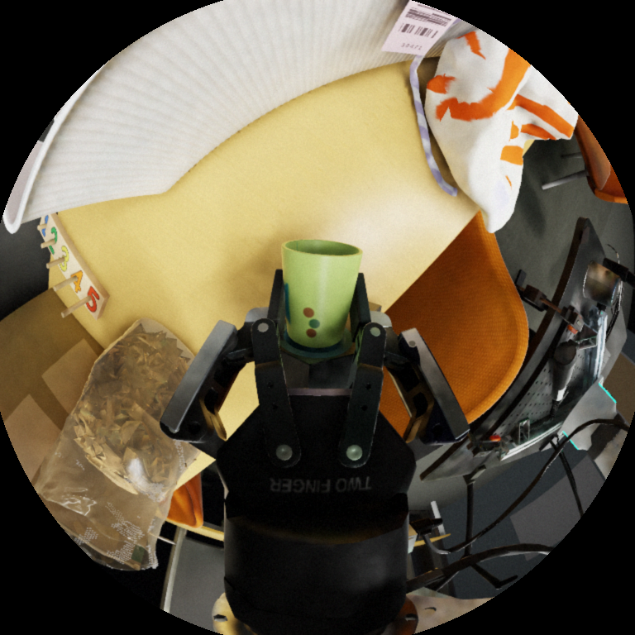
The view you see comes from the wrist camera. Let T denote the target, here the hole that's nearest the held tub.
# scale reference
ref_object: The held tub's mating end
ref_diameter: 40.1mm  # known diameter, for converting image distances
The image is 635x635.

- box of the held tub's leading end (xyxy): [287, 318, 342, 348]
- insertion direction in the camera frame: [-0.07, 0.90, 0.44]
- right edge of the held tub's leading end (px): [342, 334]
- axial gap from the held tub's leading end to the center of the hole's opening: 0.35 cm
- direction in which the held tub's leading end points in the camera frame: [-0.07, 0.87, 0.48]

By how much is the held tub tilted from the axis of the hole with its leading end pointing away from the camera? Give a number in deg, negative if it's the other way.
3
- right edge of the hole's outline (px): [345, 337]

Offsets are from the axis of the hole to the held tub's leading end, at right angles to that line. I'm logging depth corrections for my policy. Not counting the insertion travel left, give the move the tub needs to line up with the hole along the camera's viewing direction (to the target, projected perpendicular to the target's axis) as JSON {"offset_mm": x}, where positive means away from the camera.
{"offset_mm": 2.0}

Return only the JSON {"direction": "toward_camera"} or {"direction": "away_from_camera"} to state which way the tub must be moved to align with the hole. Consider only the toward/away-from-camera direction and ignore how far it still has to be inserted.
{"direction": "away_from_camera"}
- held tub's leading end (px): [315, 332]
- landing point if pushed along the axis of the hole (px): [314, 336]
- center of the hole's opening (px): [314, 335]
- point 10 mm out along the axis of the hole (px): [315, 321]
